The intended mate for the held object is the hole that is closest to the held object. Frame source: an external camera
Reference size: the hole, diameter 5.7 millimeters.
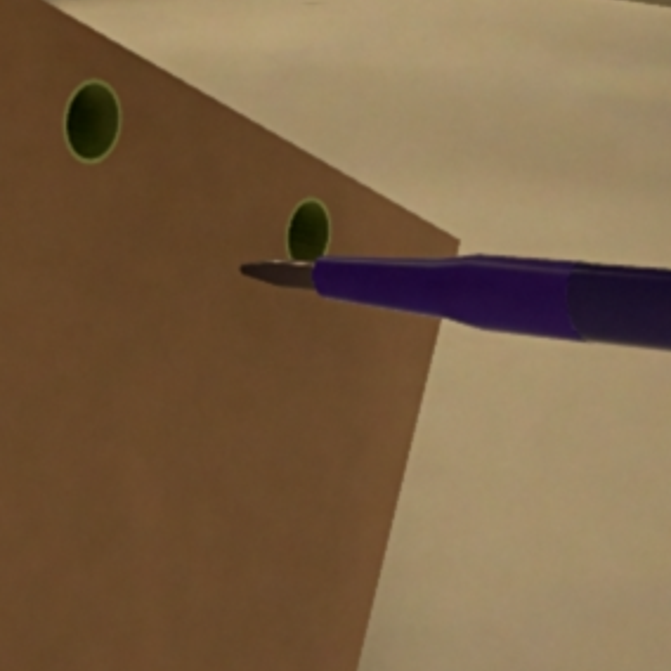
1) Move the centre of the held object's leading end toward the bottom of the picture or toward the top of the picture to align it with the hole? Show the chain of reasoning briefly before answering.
Leading end at (243, 269), hole at (92, 121)
Gap along the axis ≈ 13.2 mm
Pushed straight in, it lands at (78, 224)
Its miss has a component of 104.3 px toward the bottom of the picture
Scale that way ≈ 13.5 px/mm
Offset = 104.3 / 13.5 = 7.7 mm
Answer: up
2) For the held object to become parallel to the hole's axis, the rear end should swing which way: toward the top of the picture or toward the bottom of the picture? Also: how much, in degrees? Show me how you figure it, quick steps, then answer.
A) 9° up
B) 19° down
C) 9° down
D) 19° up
Leading end at (243, 269)
20 mm back along its center line: (598, 303)
If it were straight, that would be at (601, 365)
The difference has a component of 60.7 px toward the top of the picture
At about 19.55 px/mm, that's 60.7 / 19.55 = 3.1 mm
Its rear end leans asin(3.1 / 20) = 9° that way, so its leading end points toward the bottom of the picture
Answer: C
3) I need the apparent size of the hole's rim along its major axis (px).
76
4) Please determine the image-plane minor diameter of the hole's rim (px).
52
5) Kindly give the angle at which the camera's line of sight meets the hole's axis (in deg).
51
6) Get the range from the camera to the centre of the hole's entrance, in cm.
10.5 cm
